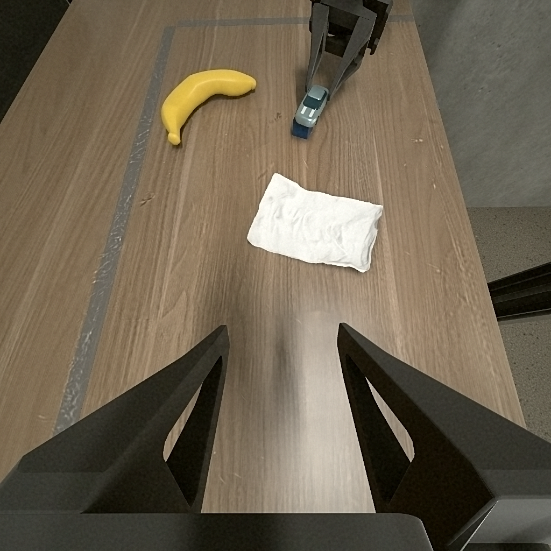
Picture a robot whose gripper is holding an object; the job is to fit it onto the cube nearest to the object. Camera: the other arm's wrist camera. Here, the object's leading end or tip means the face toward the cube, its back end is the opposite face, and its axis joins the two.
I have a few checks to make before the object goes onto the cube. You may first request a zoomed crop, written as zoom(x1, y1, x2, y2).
zoom(270, 60, 370, 160)
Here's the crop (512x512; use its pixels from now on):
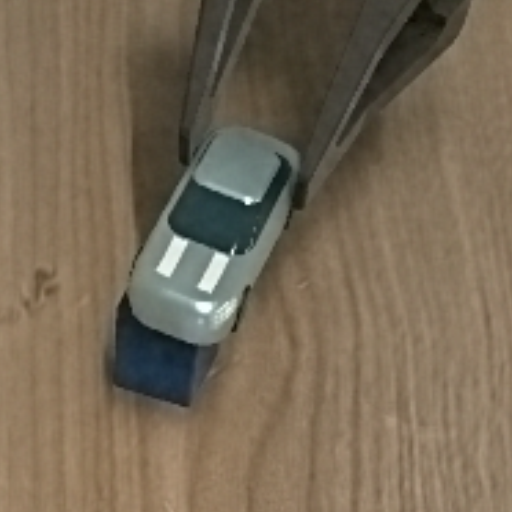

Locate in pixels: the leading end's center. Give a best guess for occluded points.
(212, 257)

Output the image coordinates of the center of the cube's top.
(173, 287)

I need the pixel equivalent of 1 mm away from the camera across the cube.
2.5

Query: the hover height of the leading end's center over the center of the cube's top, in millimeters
4 mm

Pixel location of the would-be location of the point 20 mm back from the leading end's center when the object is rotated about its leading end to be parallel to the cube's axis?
(221, 181)

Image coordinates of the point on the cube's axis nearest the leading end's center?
(174, 275)

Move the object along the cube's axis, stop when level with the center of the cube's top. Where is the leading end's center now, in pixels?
(210, 269)

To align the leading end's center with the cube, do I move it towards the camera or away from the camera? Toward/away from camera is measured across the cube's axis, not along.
Towards

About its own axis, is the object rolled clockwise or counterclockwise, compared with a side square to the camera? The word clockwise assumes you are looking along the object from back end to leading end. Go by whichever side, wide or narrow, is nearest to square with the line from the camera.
Clockwise

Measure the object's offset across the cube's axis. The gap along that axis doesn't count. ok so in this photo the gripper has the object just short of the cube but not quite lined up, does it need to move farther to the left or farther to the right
farther to the left

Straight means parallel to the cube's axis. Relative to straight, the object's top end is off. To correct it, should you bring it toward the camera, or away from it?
away

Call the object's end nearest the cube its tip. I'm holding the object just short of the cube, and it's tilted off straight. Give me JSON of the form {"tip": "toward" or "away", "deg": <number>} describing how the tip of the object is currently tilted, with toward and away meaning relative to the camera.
{"tip": "away", "deg": 2}

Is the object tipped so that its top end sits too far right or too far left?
right

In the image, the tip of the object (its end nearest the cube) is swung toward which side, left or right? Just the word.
left
